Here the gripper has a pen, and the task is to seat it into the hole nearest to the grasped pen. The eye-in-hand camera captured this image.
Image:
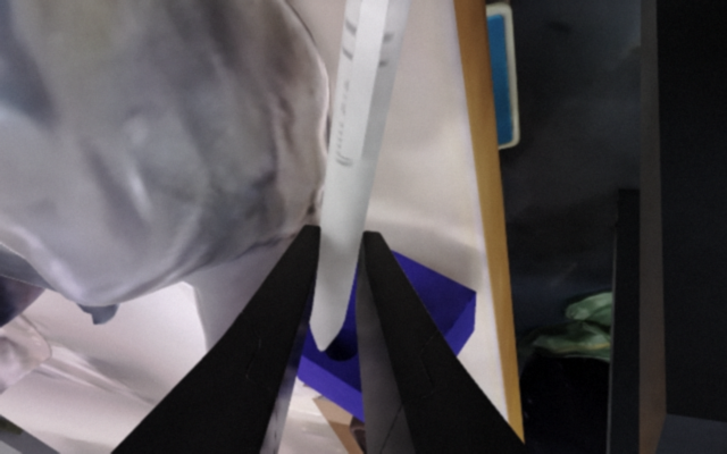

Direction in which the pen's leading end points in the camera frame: [-0.13, 0.62, 0.78]
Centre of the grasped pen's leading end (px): (321, 351)

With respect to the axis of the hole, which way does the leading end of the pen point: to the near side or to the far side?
Far side

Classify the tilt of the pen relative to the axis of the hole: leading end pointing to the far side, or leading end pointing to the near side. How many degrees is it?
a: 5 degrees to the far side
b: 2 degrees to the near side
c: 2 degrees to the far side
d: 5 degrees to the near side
a
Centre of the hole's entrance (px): (342, 344)
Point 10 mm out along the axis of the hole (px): (337, 329)
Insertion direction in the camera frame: [0.11, 0.64, 0.76]
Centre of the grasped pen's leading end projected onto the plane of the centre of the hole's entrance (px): (325, 363)

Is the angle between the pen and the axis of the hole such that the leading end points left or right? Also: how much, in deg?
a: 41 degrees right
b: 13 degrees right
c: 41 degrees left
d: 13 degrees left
d

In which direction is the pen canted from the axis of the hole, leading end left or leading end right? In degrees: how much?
Left, 13 degrees

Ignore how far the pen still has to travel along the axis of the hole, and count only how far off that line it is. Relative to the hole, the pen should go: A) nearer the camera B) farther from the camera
B

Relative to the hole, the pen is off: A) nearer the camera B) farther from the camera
A
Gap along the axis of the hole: 8 mm
